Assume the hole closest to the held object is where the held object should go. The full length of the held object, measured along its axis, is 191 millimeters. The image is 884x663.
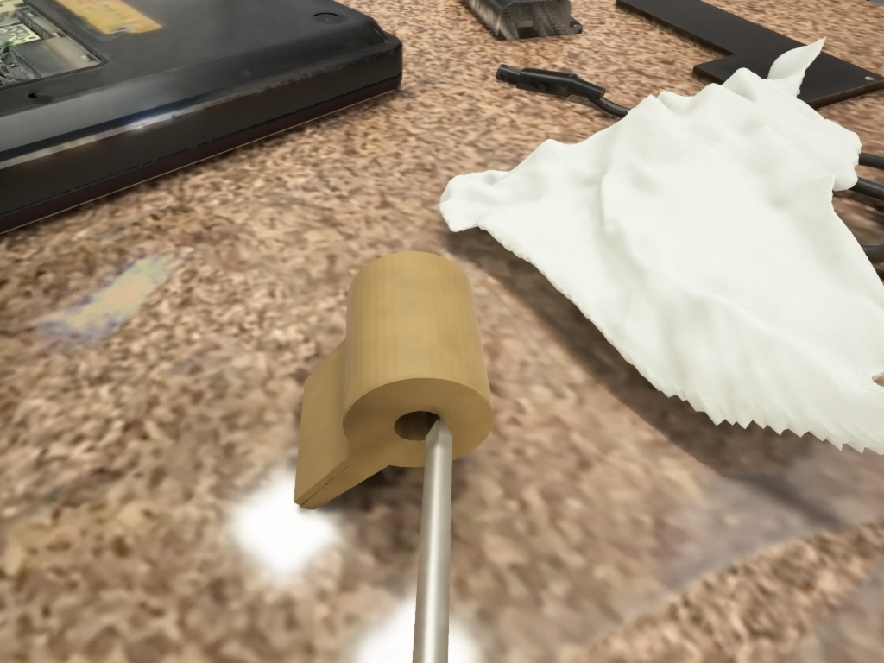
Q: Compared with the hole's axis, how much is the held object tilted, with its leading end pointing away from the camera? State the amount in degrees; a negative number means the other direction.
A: +9

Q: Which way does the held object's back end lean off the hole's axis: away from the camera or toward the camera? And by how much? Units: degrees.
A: toward, 9 degrees

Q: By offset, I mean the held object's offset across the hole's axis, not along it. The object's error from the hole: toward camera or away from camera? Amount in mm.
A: Toward camera, 4 mm.

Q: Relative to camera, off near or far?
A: Near
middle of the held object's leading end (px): [440, 419]
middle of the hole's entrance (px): [419, 426]
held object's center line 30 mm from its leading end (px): [435, 552]
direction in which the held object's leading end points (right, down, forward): [0.02, -0.60, 0.80]
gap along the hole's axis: 1 mm
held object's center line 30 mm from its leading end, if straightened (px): [454, 565]
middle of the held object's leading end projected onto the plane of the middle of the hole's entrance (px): [439, 413]
